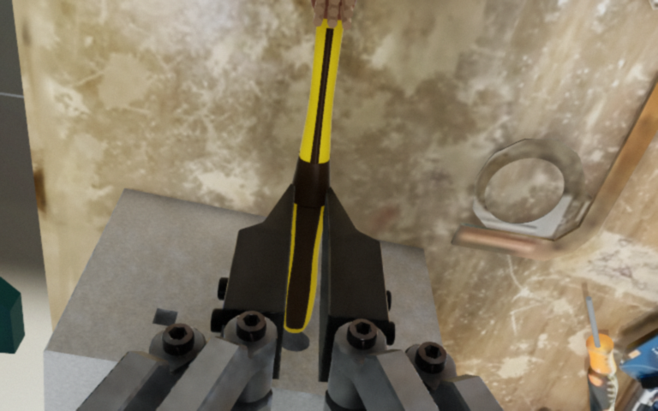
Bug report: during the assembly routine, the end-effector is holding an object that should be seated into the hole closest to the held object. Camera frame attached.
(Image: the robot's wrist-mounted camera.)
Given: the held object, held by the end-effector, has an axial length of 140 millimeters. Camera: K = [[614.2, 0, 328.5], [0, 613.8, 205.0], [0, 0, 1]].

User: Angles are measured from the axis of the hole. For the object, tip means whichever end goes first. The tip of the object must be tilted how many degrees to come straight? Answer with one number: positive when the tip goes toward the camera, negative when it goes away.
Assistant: +9°
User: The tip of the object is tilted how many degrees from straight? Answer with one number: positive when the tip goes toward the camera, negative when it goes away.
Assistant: -9°
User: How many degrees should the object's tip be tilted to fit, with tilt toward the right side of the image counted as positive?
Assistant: -6°
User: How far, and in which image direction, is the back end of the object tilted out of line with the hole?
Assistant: 6° to the left
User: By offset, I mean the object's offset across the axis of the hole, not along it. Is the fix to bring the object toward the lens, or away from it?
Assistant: Toward the lens, 3.4 mm.
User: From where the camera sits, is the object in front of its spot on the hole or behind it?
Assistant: behind
